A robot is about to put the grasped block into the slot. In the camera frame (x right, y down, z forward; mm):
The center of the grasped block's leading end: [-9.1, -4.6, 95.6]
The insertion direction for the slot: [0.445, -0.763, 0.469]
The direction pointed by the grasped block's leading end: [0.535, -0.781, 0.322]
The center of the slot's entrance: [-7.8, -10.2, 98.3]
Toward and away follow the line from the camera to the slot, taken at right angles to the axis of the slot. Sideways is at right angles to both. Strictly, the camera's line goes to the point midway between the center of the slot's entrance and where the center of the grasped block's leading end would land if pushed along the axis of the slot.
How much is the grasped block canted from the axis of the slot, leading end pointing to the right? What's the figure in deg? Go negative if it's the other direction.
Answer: 3
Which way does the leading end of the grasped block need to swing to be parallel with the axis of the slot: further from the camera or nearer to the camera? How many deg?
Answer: Further, 10°
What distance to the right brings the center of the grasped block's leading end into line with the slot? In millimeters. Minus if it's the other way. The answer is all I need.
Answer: -1.7
